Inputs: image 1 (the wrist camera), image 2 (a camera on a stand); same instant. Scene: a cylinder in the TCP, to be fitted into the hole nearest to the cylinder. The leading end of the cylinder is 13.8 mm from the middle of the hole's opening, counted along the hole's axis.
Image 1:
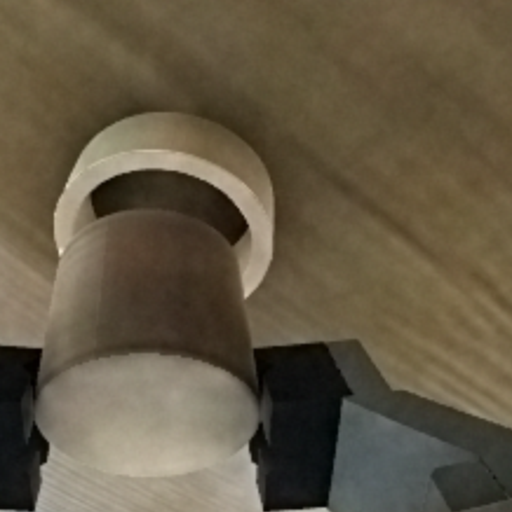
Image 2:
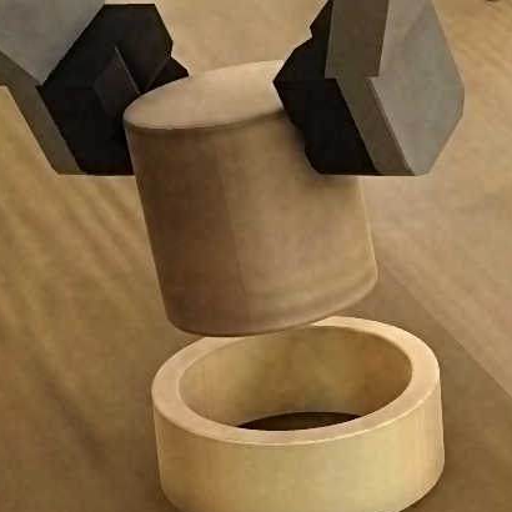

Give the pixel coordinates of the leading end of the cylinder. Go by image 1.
(149, 277)
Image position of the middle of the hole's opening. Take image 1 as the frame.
(161, 245)
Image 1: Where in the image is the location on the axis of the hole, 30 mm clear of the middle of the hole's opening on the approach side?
(133, 369)
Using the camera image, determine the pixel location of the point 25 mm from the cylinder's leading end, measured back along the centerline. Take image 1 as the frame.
(147, 401)
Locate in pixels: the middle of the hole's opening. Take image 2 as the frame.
(295, 376)
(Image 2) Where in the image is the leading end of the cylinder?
(272, 298)
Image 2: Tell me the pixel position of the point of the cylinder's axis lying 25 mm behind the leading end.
(236, 121)
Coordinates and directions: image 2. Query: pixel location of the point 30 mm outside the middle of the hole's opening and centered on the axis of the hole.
(279, 175)
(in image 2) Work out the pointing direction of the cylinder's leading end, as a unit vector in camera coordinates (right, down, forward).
[0.17, 0.90, 0.40]
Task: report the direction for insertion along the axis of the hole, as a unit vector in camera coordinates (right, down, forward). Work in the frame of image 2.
[0.06, 0.88, 0.48]
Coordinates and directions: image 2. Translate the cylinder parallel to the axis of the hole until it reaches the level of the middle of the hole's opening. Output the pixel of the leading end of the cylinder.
(280, 389)
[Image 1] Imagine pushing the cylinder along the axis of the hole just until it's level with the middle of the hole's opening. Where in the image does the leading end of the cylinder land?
(160, 227)
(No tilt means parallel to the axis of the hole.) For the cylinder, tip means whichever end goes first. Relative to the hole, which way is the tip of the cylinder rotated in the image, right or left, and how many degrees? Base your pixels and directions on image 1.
Left, 8 degrees
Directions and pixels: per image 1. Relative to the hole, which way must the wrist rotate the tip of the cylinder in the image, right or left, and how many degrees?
Right, 8 degrees
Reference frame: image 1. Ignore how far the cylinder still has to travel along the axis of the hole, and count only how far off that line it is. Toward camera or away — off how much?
4 mm toward the camera.
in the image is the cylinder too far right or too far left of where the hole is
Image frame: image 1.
too far left
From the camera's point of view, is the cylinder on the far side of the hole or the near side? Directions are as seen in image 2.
The near side
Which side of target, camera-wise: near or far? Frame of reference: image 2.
Near.
